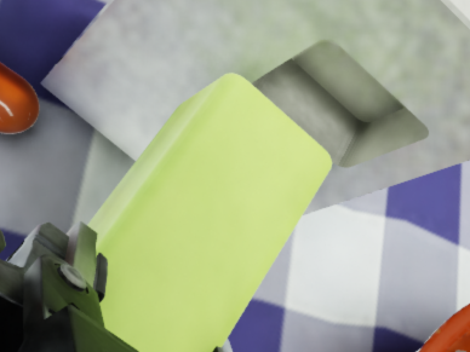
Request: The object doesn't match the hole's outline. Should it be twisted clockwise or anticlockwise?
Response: clockwise

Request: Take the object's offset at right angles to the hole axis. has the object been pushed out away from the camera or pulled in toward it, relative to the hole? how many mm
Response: pushed out away from the camera, 10 mm

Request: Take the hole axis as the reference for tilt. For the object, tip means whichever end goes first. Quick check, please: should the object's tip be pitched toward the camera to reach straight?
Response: No

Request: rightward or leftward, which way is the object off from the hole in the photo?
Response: leftward

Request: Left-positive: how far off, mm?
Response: 14 mm

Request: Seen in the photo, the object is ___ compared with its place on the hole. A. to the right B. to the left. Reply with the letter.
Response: B

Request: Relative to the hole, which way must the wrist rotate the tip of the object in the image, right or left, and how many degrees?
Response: Left, 3.2 degrees

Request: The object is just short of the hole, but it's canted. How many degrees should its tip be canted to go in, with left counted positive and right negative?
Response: +3.2°
